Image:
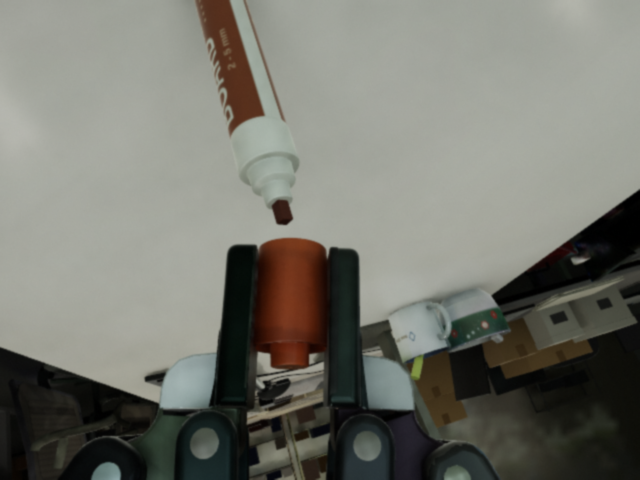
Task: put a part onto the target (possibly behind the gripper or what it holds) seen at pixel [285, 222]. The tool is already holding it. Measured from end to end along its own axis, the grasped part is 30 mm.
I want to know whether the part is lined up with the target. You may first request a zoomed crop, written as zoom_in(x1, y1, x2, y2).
zoom_in(230, 180, 420, 370)
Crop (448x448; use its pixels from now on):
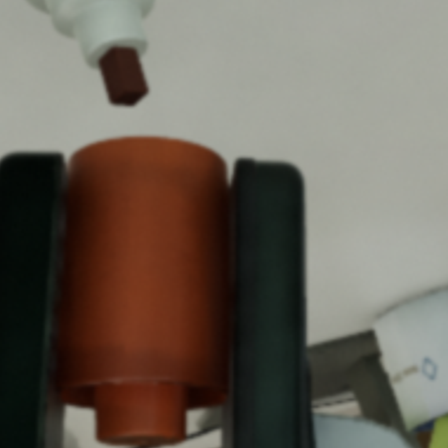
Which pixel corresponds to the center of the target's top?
(130, 99)
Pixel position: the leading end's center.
(147, 166)
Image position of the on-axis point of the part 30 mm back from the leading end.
(140, 440)
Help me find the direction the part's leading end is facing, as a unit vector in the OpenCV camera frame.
[0.00, -0.92, 0.39]
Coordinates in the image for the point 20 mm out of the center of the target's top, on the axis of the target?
(177, 259)
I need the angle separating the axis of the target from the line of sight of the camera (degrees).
65.0°
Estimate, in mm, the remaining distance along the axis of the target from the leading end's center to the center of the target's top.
8.5 mm
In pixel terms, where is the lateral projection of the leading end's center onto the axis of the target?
(149, 164)
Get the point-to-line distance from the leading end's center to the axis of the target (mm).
0.4 mm
